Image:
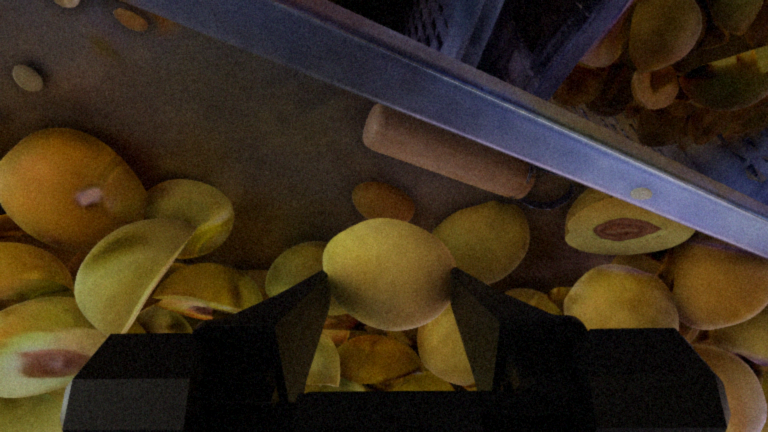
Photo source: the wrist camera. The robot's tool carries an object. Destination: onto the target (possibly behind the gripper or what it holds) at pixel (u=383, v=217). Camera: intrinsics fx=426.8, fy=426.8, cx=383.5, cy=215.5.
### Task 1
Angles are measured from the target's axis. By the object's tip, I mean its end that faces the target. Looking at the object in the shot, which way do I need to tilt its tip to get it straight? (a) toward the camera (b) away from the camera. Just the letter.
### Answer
a

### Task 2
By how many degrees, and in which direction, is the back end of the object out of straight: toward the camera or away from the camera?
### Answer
11°, toward the camera

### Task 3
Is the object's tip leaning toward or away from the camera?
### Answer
It's leaning away from the camera.

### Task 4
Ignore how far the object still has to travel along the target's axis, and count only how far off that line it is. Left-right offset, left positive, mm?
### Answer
-3 mm

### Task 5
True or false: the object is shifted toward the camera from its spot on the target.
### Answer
True

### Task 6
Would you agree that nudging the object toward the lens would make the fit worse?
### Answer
Yes
